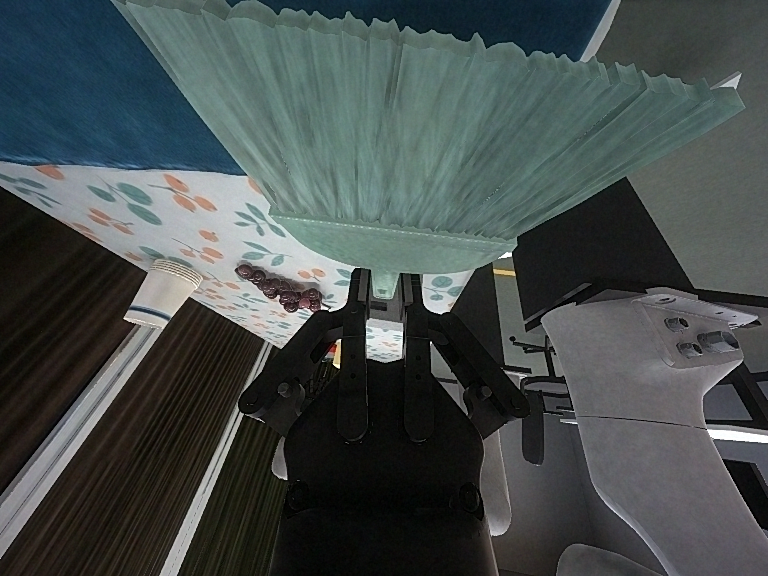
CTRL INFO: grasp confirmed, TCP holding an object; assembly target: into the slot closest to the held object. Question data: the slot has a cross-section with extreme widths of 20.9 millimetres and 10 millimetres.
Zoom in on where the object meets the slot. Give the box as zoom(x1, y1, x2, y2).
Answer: zoom(340, 240, 440, 340)
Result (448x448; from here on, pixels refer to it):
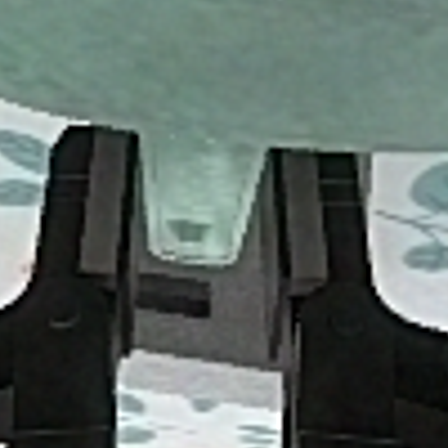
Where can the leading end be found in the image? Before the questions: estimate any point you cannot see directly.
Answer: [194, 246]
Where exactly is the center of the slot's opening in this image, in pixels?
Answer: [169, 294]
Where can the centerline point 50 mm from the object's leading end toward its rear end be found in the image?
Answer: [207, 170]
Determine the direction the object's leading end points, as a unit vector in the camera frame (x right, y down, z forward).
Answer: [-0.05, 0.29, 0.95]
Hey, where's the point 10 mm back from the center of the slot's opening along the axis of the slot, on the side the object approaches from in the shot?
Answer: [171, 277]
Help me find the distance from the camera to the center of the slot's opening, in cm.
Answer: 24.6 cm
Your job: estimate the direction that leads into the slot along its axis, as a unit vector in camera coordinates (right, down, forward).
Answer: [-0.07, 0.47, 0.88]
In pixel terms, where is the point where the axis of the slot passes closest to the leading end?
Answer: [175, 243]
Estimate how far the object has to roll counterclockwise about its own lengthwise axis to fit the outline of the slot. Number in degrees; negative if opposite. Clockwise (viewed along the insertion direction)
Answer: -2
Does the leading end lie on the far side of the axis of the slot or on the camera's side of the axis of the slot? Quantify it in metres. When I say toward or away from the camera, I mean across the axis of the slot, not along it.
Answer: camera's side, 0.0001 m
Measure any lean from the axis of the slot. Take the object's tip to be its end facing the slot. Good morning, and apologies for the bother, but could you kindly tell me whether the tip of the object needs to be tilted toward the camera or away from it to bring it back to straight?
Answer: Toward
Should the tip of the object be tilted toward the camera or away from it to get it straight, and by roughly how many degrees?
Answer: Toward the camera, 11°
